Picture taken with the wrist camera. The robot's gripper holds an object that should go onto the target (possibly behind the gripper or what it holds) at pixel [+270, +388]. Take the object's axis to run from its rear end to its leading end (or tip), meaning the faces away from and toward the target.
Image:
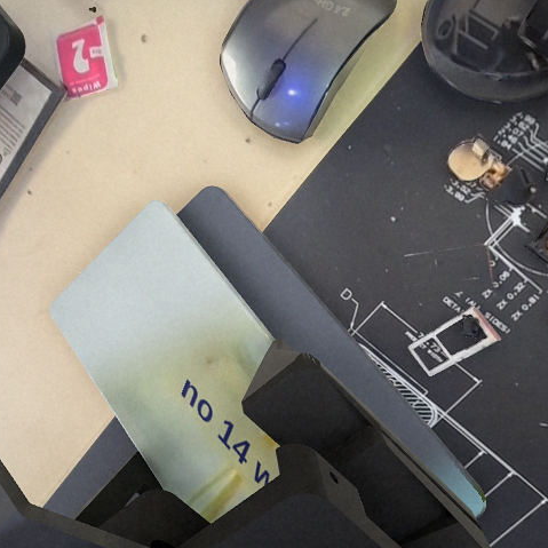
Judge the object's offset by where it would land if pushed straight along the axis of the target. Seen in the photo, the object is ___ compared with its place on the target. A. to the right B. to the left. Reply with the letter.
B

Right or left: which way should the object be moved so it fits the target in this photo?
right

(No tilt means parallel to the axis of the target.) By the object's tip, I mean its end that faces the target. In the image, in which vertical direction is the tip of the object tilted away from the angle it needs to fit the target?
Down

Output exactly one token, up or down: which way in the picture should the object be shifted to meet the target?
up

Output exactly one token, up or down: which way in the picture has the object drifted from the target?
down

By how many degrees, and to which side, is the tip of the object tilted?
3.7° to the right

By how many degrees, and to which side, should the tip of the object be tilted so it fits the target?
3.7° to the left

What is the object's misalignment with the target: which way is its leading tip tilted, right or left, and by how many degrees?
Right, 3.7 degrees
